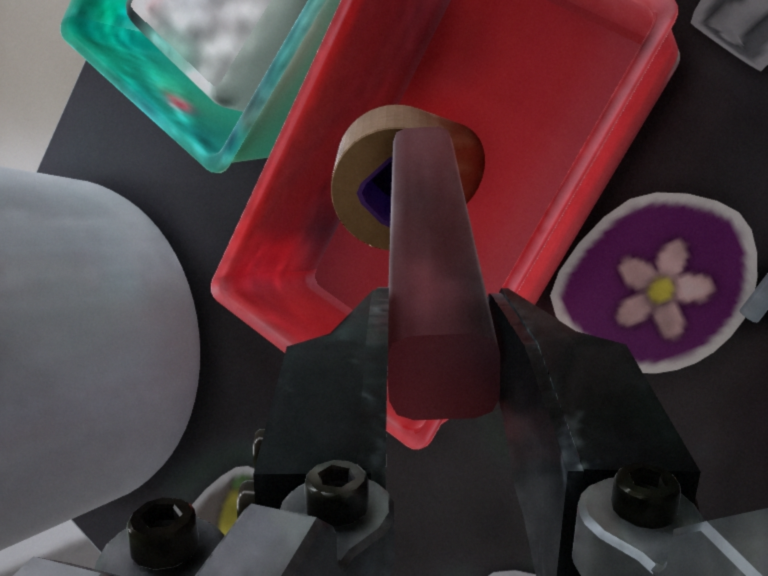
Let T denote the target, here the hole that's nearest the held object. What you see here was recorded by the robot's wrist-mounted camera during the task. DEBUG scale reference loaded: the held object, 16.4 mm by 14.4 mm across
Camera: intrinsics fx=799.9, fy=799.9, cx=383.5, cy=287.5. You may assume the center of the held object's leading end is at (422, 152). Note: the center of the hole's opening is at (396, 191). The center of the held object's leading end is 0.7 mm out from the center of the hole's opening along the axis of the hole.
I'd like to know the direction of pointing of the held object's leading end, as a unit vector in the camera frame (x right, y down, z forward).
[0.02, -0.42, 0.91]
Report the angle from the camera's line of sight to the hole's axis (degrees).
20°
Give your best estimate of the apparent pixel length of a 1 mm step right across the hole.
3.4
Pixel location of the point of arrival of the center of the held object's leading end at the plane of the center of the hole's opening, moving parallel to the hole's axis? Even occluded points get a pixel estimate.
(422, 151)
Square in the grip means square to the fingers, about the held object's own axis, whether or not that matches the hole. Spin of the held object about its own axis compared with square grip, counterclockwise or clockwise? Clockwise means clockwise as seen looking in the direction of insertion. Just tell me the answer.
counterclockwise
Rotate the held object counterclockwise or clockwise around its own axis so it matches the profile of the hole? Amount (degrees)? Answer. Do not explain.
counterclockwise, 40°
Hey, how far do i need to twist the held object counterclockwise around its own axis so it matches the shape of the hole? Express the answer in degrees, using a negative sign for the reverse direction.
+40
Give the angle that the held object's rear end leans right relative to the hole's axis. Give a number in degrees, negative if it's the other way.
0
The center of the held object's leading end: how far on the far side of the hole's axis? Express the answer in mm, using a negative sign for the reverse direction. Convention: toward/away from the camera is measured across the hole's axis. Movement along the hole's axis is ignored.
-12
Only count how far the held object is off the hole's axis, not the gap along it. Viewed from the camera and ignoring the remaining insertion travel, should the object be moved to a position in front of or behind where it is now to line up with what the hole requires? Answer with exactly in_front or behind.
behind
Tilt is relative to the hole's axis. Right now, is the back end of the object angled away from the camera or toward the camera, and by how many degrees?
Toward the camera, 2 degrees
